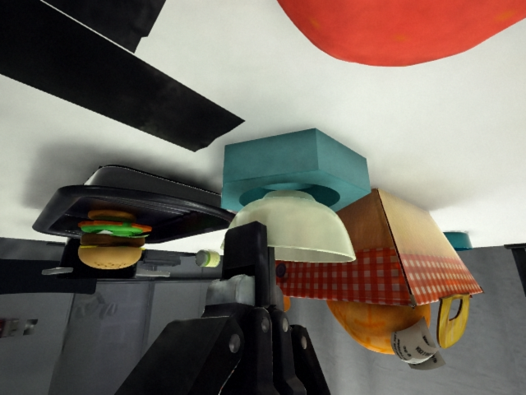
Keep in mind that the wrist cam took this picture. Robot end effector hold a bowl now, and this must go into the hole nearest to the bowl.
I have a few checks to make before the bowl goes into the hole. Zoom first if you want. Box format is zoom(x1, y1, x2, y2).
zoom(160, 20, 410, 270)
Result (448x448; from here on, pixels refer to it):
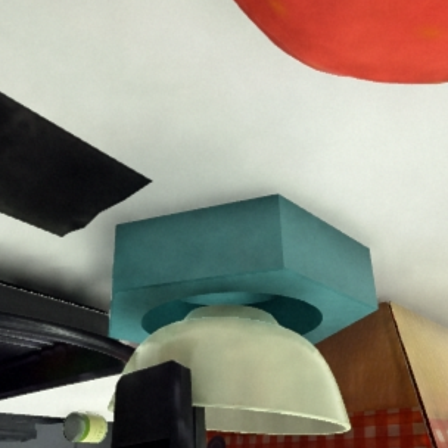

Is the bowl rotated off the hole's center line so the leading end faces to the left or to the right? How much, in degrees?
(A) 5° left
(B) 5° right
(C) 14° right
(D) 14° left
B

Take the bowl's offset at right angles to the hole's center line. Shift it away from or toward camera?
Away

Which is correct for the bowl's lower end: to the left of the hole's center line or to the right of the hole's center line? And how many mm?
Right, 0.4 mm
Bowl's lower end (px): (231, 319)
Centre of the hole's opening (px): (230, 325)
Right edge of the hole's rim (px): (321, 322)
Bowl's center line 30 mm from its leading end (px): (226, 400)
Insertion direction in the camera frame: [0.00, -0.95, 0.32]
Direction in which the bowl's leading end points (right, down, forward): [0.09, -0.95, 0.31]
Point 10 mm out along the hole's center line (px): (230, 348)
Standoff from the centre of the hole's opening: 4.4 mm
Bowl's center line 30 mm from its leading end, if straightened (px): (233, 400)
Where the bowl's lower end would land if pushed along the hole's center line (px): (230, 308)
